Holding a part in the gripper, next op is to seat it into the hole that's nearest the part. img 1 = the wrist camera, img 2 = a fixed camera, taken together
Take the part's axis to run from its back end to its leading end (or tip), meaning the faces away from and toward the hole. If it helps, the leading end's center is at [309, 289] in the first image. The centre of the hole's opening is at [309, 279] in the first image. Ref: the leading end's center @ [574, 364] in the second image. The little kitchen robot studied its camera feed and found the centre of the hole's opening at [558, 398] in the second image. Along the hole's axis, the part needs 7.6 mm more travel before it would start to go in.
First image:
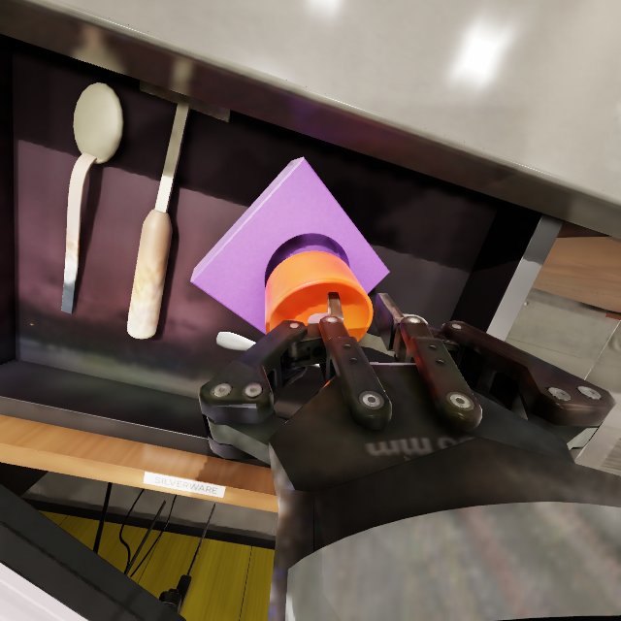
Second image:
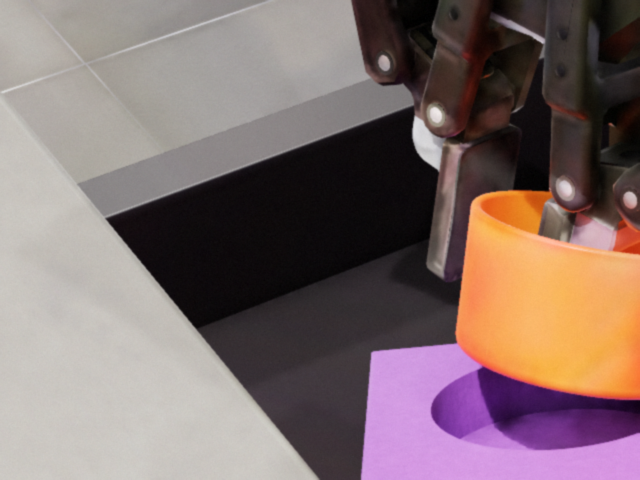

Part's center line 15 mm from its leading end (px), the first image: [314, 304]
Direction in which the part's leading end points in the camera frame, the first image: [-0.18, -0.64, 0.75]
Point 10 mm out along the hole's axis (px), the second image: [554, 358]
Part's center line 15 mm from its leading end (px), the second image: [585, 302]
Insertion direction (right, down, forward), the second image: [0.12, 0.94, 0.31]
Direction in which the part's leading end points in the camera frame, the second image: [-0.15, 0.96, 0.23]
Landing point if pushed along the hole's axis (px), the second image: [577, 394]
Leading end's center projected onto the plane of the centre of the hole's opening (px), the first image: [306, 285]

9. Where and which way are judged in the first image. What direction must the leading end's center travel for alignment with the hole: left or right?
Right

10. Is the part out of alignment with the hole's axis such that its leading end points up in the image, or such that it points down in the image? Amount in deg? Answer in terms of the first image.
14° up

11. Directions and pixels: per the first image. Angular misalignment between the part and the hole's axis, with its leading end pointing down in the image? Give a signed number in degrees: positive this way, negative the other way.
-14

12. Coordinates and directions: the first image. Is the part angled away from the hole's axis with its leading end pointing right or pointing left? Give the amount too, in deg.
7° right

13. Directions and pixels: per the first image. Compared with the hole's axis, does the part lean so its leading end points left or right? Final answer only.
Right

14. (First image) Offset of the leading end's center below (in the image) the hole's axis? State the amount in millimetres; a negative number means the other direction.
4.2

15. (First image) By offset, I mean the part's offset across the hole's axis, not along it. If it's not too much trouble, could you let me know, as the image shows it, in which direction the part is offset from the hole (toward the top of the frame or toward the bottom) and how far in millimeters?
Toward the bottom of the frame, 4.2 mm
